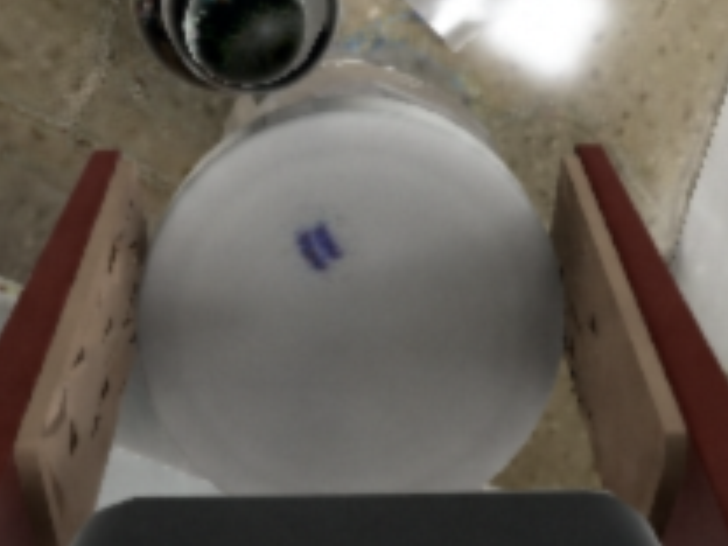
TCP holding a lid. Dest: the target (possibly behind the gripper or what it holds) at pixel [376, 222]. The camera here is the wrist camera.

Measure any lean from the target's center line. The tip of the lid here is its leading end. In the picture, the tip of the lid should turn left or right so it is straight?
left
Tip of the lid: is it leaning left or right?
Right.
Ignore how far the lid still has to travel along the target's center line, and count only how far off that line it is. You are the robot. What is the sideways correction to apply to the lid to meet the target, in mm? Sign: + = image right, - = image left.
+11.0 mm
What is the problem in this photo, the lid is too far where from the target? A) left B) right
A
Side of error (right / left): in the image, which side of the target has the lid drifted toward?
Left
